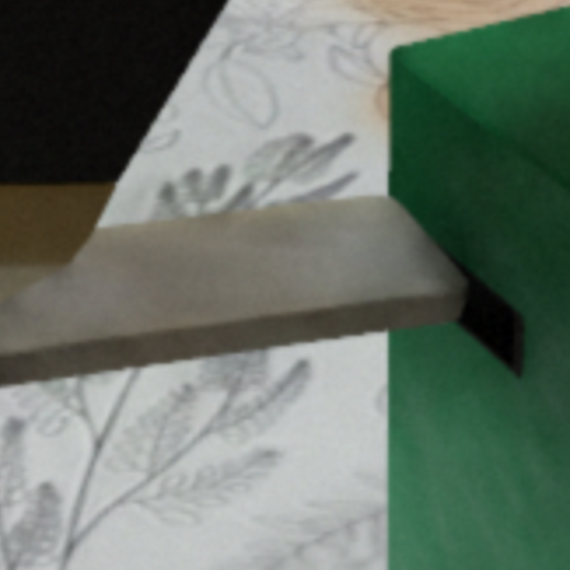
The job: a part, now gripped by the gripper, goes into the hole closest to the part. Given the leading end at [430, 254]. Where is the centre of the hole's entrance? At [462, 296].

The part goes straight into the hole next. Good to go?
Not yet. Swing the part's back end 6° down in the image and 5° away from the camera, pivoting on its leading end. Roll it 9° counterclockwise, as seen from its back end. Shift the part 3.8 mm down in the image and 2.3 mm away from the camera. Then push it straight in.
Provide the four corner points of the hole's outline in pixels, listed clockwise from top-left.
[413, 228], [514, 313], [513, 368], [413, 280]
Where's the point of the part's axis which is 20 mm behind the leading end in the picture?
[200, 284]
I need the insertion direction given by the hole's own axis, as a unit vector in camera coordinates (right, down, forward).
[0.88, -0.28, 0.39]
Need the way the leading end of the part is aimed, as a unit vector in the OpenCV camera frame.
[0.86, -0.17, 0.48]
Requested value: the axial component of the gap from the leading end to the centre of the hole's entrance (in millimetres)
2.8
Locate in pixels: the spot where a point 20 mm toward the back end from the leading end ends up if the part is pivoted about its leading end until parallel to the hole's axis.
[197, 317]
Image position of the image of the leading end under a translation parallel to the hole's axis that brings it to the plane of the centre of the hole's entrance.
[462, 245]
